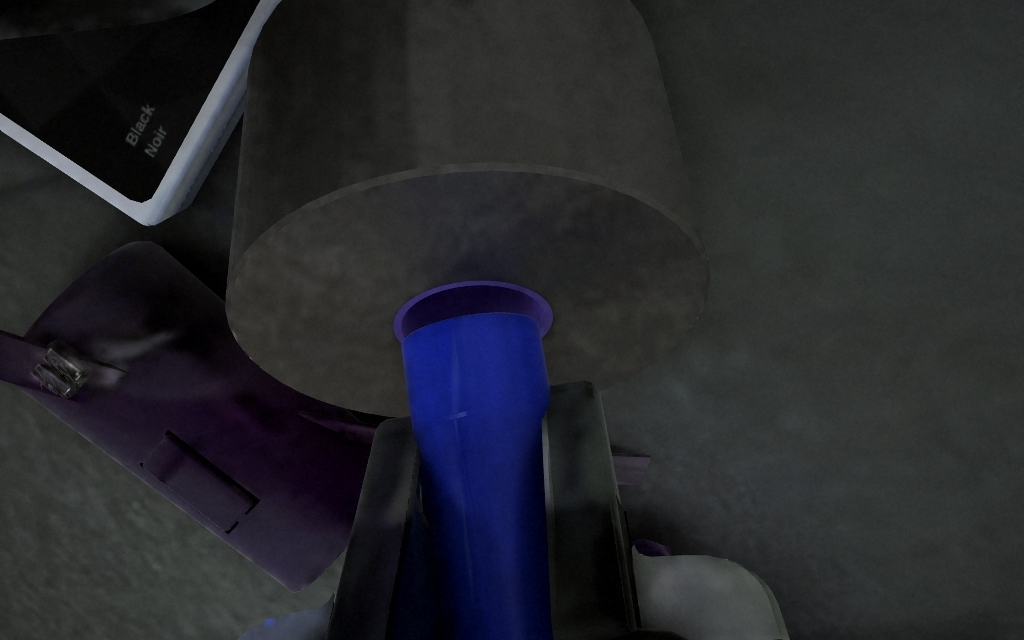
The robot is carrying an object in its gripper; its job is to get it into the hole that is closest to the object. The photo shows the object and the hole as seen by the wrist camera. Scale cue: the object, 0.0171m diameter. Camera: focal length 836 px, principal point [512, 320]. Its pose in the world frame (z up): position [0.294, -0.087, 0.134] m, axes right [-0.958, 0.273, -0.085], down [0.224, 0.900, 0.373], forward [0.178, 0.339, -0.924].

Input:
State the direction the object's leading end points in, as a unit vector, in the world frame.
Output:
[0.00, -0.79, -0.61]
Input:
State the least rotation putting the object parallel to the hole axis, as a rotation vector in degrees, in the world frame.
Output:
[14, 0, -1]
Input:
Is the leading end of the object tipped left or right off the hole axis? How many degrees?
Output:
4° left
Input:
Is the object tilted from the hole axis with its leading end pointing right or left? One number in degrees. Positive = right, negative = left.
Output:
-4
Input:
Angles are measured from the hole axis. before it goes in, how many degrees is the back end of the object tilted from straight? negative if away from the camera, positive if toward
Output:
-13°
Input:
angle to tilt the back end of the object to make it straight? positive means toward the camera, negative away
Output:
+13°
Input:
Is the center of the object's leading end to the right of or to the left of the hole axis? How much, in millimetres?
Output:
1 mm left
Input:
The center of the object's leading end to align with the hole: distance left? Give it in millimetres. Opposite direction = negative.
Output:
-1
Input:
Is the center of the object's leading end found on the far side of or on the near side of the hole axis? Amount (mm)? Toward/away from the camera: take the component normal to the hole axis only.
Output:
9 mm to the near side
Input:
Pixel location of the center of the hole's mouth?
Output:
[473, 324]
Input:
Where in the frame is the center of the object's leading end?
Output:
[470, 335]
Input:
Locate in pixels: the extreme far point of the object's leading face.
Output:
[470, 353]
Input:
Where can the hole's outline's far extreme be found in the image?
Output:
[476, 358]
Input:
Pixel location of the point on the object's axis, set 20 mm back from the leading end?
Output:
[495, 498]
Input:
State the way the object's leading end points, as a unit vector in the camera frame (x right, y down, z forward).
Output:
[-0.16, -0.94, 0.29]
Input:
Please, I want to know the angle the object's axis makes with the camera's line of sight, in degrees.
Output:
74
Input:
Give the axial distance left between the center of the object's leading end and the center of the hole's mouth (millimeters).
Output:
7
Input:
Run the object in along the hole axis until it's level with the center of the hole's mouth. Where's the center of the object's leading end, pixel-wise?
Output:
[467, 290]
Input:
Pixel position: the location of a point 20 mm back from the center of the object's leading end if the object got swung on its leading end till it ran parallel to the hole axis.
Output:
[481, 491]
